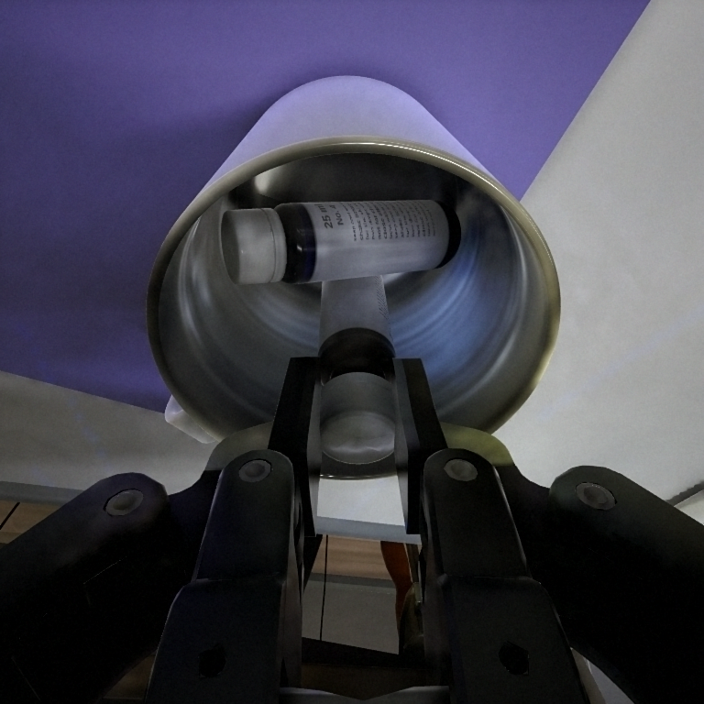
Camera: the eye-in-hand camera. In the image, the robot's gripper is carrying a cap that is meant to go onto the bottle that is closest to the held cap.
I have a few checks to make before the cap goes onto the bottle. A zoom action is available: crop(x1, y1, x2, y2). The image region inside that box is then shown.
crop(300, 320, 440, 460)
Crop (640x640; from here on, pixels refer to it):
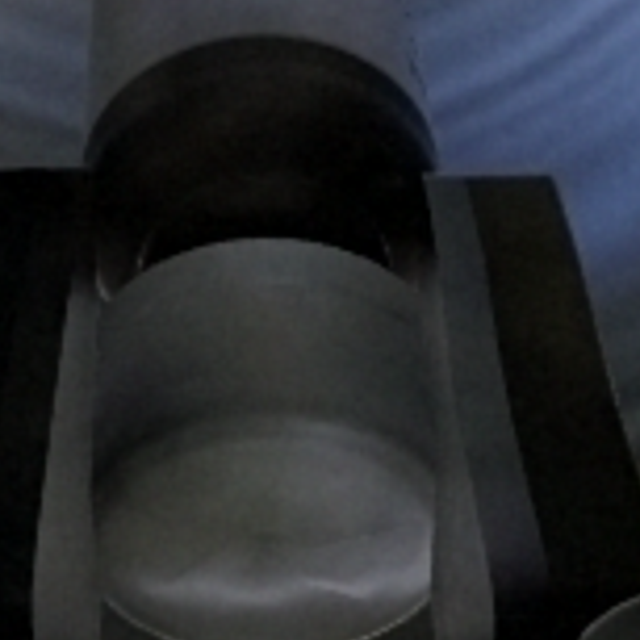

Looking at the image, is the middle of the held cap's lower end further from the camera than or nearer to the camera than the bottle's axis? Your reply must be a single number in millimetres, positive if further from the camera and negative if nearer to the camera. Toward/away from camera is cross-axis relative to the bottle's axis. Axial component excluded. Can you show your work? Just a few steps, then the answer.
Leading end at x=265, y=366, bottle at x=266, y=323
Gap along the axis ≈ 5.5 mm
Pushed straight on, it lands at x=262, y=304
Its miss has a component of 18.8 px nearer to the camera
Scale that way ≈ 12.14 px/mm
Offset = 18.8 / 12.14 = 1.5 mm
=> -1.5

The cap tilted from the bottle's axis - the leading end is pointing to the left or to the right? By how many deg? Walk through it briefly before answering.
Leading end at x=265, y=366
10 mm back along its center line: x=267, y=498
If it were straight, that would be at x=271, y=491
The difference has a component of 4.1 px to the left
At about 18.1 px/mm, that's 4.1 / 18.1 = 0.2 mm
Its rear end leans asin(0.2 / 10) = 1° that way, so its leading end points to the right
=> Right, 1 degree

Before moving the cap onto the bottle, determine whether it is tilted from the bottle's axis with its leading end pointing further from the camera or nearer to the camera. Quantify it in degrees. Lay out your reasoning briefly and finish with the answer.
If it were straight, the cap would be seen about 43° from end-on
It's seen about 47° from end-on
Its rear end leans 47 - 43 = 4° further from the camera, so its leading end points nearer to the camera
=> Nearer, 4 degrees
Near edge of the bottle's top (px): x=261, y=222
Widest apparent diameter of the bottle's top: 258 px
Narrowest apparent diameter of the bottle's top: 193 px
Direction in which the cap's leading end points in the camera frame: [0.00, -0.65, 0.76]
